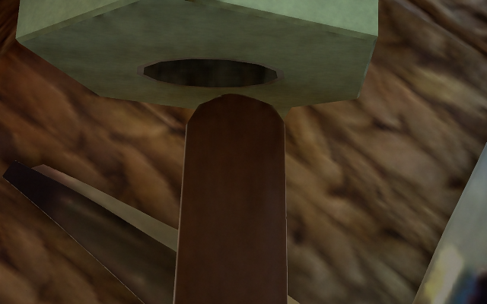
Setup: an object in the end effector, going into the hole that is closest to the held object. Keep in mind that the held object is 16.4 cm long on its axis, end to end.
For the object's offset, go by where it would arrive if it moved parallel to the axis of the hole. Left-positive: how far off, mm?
-4.8 mm
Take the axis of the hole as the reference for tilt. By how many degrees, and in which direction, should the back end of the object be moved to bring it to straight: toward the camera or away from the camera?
2°, away from the camera
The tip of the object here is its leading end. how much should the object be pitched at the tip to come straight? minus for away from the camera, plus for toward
+2°
